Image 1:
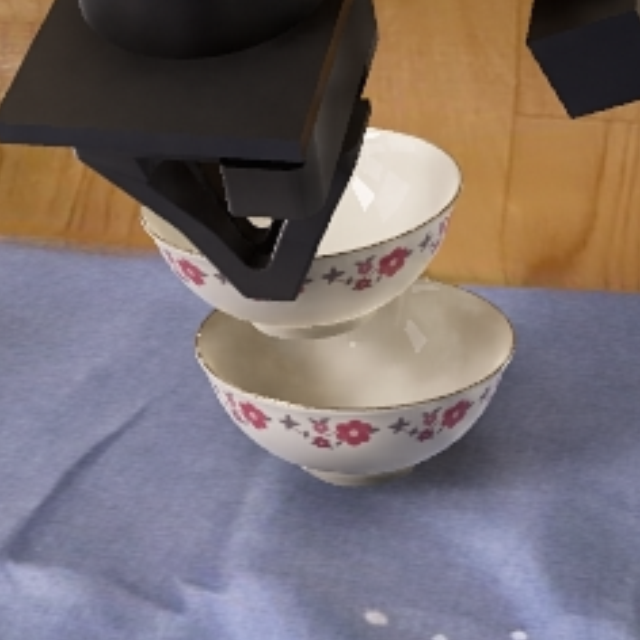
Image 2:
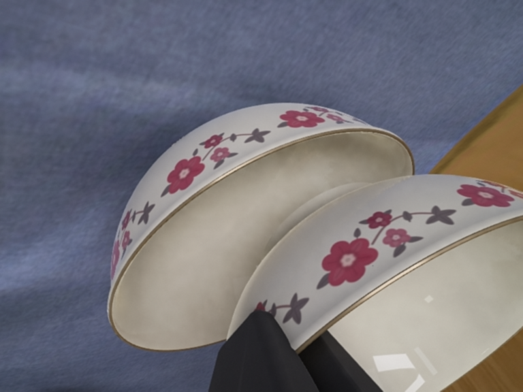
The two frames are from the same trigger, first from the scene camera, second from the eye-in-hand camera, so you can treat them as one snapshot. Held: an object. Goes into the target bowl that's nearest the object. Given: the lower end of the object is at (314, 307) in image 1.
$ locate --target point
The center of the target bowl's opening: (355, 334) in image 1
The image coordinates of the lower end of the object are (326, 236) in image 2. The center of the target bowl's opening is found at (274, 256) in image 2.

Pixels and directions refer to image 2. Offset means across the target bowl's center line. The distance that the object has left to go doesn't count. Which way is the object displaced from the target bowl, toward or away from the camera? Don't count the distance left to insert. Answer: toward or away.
toward

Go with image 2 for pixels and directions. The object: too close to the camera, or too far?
Too close

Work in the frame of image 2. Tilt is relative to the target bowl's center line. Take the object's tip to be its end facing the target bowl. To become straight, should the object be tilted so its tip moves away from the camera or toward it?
It should be tilted so its tip moves toward the camera.

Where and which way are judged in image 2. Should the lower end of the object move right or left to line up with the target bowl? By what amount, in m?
left, 0.0146 m

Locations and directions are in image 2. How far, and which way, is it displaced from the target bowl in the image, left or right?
14.6 mm right
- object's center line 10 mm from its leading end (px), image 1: (311, 276)
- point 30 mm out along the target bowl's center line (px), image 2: (333, 352)
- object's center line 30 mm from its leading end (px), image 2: (393, 330)
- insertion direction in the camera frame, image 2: [-0.47, -0.72, 0.51]
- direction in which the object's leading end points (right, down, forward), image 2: [-0.44, -0.67, 0.60]
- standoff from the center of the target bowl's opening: 0.0046 m
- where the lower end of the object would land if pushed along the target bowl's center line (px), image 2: (317, 223)
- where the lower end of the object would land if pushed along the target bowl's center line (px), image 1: (314, 321)

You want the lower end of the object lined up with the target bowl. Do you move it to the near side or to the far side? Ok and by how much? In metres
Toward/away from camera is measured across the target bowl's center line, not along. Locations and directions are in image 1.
near side, 0.0093 m

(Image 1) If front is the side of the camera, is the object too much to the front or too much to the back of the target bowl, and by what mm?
Too much to the back, 9.3 mm.
